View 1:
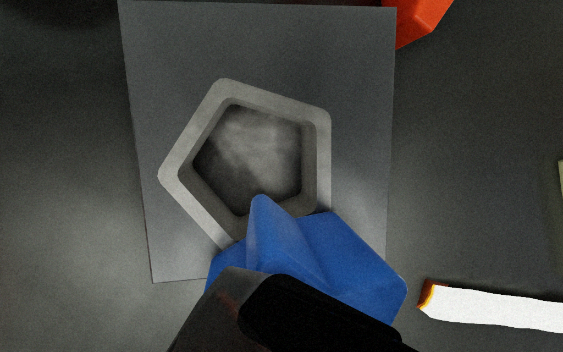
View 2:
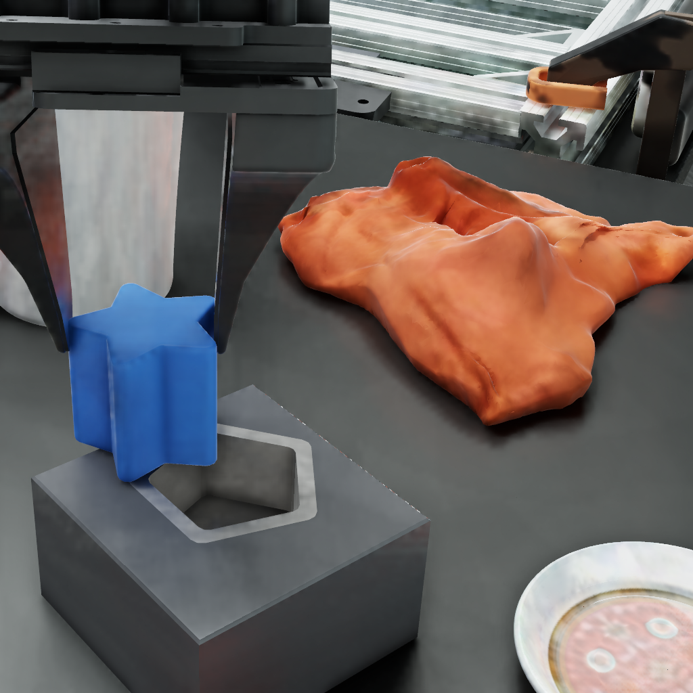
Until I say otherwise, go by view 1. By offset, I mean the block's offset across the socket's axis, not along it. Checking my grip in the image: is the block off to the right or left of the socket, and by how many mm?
Right, 0.6 mm
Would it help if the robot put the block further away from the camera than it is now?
No
